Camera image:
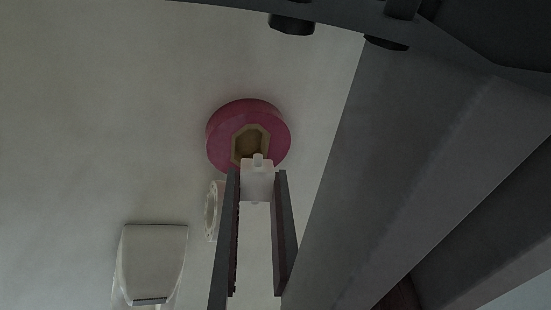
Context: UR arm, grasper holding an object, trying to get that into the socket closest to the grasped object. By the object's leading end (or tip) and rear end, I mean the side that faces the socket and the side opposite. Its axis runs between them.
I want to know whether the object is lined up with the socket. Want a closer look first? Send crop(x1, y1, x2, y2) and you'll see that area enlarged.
crop(190, 110, 310, 230)
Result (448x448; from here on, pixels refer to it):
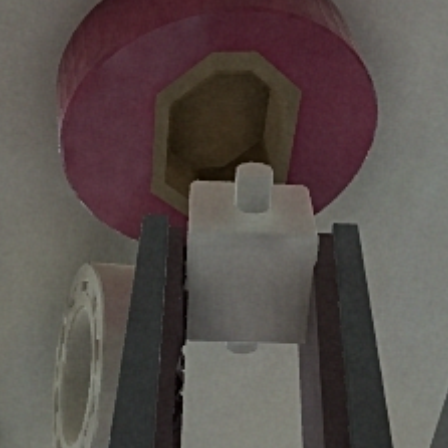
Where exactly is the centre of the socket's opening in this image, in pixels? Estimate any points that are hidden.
[224, 142]
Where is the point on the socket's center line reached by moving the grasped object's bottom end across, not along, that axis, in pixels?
[246, 232]
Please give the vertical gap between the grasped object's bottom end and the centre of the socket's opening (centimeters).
2.0 cm
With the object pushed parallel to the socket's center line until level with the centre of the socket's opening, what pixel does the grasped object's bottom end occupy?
[224, 143]
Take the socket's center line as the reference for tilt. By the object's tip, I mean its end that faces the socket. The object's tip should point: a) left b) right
a
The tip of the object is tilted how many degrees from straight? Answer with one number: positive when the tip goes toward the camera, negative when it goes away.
-21°
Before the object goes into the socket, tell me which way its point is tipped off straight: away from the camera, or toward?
Away
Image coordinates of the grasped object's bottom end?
[246, 232]
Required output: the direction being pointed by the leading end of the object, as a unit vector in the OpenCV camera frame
[-0.10, -0.39, 0.91]
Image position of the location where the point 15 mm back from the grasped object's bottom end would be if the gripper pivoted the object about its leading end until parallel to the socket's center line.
[265, 310]
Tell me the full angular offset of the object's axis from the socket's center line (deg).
21 deg
